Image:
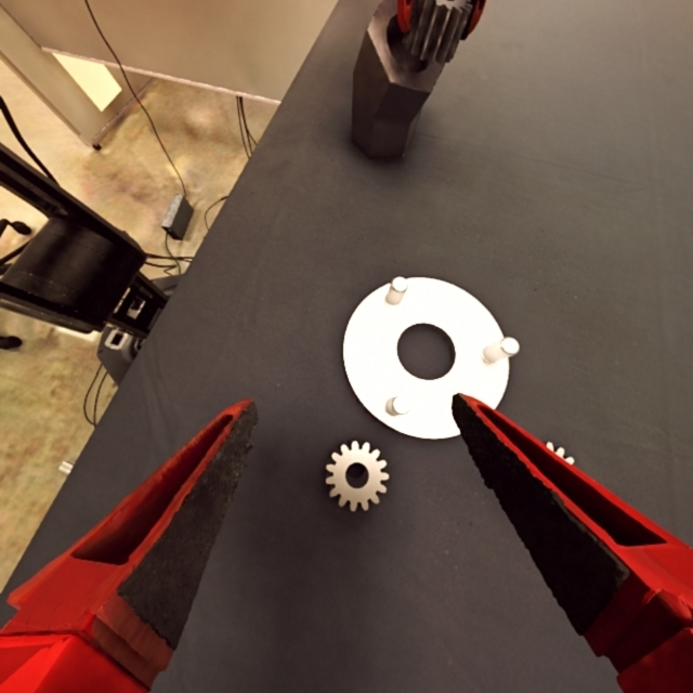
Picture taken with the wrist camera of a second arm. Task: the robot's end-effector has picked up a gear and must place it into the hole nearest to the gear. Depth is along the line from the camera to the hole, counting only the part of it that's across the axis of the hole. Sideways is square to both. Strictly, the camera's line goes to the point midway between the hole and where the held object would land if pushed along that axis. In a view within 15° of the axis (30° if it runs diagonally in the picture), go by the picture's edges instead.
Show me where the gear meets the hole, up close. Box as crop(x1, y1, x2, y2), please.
crop(330, 0, 500, 170)
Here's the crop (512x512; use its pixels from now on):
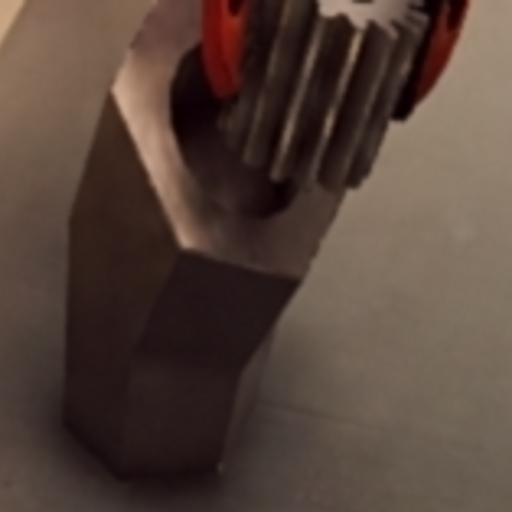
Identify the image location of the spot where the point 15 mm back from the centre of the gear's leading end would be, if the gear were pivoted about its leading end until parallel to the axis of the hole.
(330, 80)
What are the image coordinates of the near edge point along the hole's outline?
(207, 195)
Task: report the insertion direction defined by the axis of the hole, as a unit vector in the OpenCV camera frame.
[-0.29, -0.08, 0.96]
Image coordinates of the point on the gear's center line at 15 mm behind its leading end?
(322, 57)
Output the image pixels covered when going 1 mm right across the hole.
4.0
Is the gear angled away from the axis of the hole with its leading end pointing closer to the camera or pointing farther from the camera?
Closer
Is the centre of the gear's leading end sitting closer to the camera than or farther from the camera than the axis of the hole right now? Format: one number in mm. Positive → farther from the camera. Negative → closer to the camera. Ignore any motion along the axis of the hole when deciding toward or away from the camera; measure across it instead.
-8.4
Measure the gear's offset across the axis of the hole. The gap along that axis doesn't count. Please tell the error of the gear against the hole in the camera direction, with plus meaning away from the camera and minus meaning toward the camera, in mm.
-8.4 mm
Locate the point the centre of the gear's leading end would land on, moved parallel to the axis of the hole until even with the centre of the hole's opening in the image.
(267, 195)
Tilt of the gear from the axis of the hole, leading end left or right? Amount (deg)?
16 degrees right
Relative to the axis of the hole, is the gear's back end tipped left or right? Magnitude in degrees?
16 degrees left
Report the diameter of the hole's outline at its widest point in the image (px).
189
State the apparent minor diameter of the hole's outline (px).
128
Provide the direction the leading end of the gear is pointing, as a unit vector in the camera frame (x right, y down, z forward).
[-0.15, 0.33, 0.93]
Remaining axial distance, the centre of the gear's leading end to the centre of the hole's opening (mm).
11.8 mm
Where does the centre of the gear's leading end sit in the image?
(293, 148)
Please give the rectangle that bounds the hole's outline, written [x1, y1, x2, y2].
[169, 37, 308, 218]
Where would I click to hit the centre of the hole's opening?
(240, 129)
